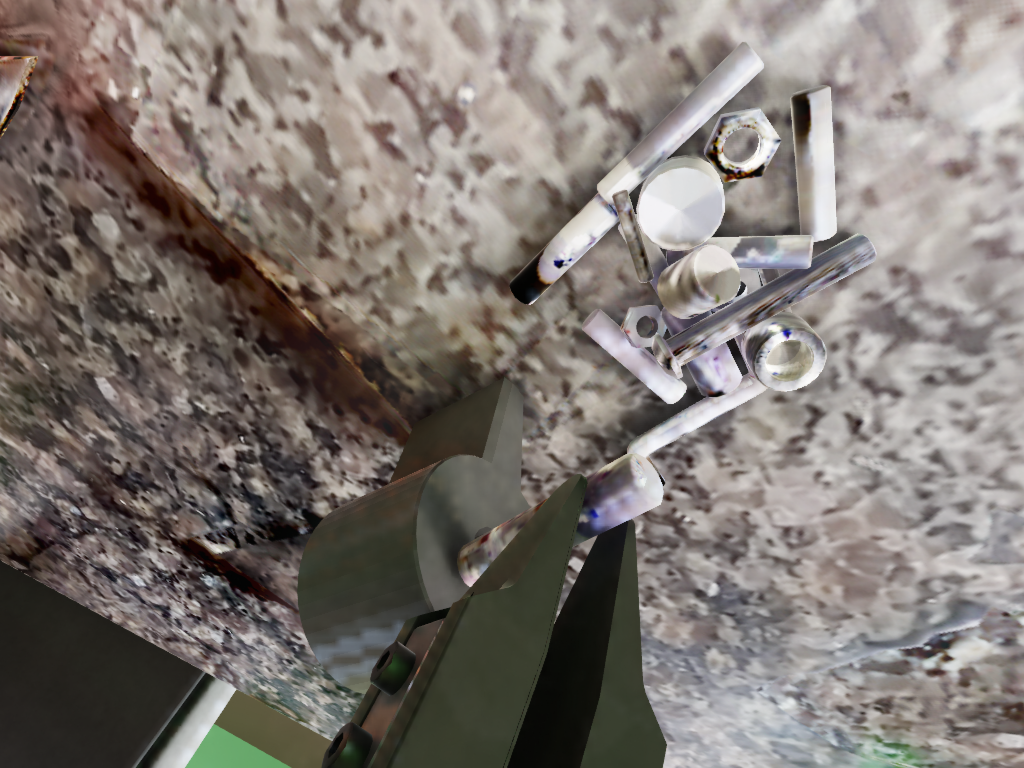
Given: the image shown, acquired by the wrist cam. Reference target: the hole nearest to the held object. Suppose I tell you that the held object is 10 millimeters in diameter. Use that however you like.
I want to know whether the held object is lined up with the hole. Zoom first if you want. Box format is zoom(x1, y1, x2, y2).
zoom(380, 500, 530, 650)
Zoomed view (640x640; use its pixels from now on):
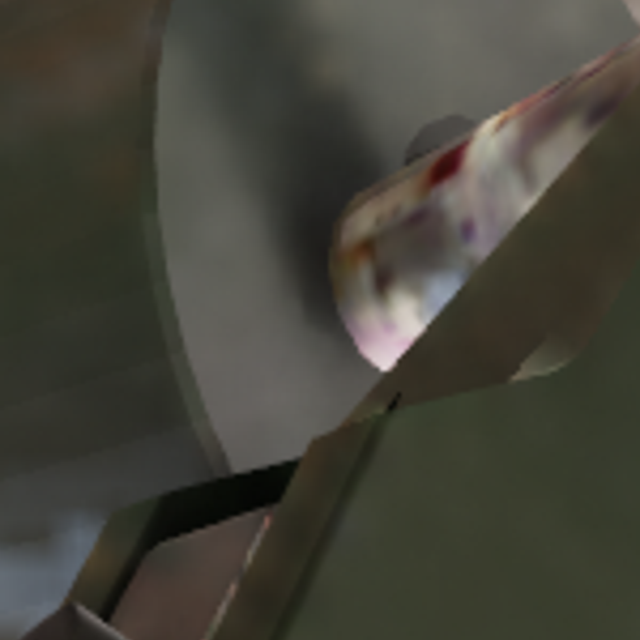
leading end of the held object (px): [397, 291]
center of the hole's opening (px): [475, 229]
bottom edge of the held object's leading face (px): [435, 391]
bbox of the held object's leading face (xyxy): [318, 193, 473, 392]
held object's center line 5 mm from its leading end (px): [466, 255]
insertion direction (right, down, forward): [-0.79, 0.39, 0.48]
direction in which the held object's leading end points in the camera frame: [-0.69, 0.51, 0.52]
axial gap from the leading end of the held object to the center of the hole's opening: 1.6 mm
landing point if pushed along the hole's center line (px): [373, 298]
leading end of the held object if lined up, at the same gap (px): [499, 221]
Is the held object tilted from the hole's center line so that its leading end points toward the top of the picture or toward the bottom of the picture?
down
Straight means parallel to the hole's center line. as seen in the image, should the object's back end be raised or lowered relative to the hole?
it should be lowered.
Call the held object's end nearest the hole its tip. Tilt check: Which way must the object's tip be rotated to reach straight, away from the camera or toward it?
The tip must be rotated 6° toward the camera.
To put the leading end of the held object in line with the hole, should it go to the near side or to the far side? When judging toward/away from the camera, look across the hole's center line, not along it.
far side
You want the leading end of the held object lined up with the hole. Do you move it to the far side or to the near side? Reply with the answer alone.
far side
